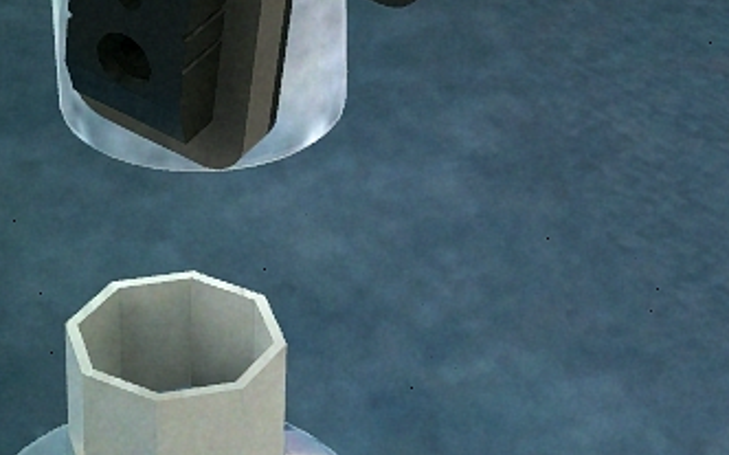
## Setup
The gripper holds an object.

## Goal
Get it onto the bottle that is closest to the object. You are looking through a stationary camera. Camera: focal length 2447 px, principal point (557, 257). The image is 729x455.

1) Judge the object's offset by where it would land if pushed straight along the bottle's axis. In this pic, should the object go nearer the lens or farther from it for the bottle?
Farther
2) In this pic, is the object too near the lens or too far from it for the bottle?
Too near
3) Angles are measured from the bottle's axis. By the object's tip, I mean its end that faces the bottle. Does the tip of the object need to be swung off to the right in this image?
No.
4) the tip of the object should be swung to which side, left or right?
left
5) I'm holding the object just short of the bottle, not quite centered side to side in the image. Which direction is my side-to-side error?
Rightward.
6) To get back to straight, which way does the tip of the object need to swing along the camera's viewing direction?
Away from the camera
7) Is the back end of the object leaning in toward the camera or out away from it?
away
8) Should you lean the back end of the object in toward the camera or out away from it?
toward
